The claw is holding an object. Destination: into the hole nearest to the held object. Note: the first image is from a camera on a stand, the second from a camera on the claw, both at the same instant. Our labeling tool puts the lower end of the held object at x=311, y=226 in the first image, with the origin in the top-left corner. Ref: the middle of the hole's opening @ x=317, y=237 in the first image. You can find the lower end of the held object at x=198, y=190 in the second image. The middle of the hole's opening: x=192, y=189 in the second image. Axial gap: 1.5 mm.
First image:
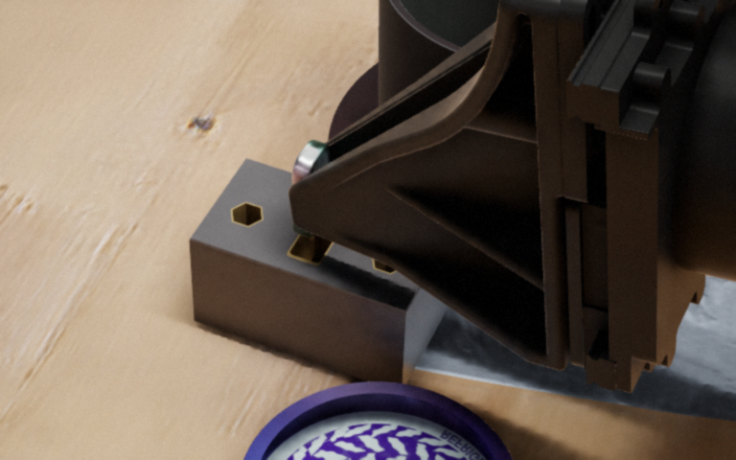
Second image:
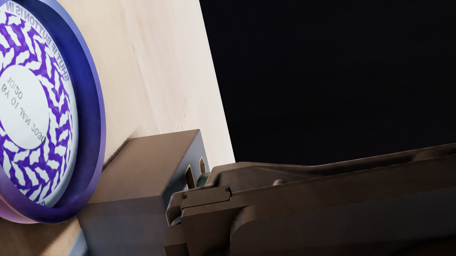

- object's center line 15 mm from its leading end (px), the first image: x=311, y=182
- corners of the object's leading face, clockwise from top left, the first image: x=312, y=209, x=329, y=215, x=310, y=242, x=293, y=236
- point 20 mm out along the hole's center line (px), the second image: x=244, y=183
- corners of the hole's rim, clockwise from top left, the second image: x=189, y=165, x=199, y=202, x=194, y=213, x=184, y=175
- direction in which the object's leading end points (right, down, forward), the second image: [-0.97, 0.15, 0.21]
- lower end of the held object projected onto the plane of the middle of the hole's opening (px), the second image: x=194, y=190
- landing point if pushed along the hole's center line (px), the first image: x=311, y=230
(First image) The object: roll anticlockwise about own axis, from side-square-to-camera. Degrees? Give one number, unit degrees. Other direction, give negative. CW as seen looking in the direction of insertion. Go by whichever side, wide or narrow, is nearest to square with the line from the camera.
-27
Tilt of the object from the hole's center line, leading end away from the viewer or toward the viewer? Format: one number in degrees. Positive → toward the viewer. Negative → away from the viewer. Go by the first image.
0
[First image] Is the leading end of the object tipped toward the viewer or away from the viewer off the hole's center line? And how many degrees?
0°
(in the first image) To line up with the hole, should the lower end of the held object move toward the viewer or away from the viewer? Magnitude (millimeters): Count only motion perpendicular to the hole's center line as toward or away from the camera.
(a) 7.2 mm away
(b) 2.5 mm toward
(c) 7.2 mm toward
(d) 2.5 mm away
b
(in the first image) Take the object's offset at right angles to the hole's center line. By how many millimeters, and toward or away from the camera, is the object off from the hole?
2.5 mm away from the camera.
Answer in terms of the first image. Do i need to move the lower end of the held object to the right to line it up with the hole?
yes
